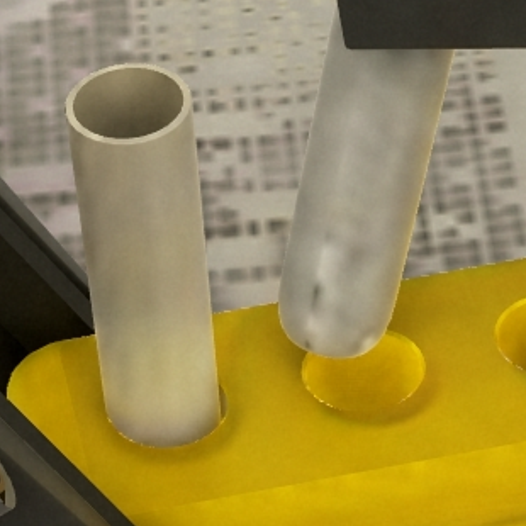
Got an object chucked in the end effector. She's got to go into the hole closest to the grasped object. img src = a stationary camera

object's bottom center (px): [327, 338]
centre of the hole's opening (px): [363, 368]
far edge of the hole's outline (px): [360, 329]
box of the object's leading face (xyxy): [280, 313, 375, 365]
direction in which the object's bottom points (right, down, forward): [-0.18, 0.85, 0.50]
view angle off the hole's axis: 47°
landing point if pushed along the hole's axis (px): [329, 366]
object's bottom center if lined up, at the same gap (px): [361, 341]
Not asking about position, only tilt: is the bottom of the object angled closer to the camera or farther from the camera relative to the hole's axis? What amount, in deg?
closer, 11°
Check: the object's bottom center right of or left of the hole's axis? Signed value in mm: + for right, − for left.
-4.6
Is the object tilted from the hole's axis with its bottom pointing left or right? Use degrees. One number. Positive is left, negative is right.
13
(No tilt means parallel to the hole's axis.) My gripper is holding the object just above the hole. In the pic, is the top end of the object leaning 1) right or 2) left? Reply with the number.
1
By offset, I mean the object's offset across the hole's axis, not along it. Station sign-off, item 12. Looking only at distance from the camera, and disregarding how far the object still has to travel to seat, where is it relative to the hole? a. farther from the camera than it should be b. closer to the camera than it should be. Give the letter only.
a
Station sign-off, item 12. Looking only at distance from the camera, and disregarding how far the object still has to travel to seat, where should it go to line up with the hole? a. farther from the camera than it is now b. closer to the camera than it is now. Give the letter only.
b
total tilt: 17°
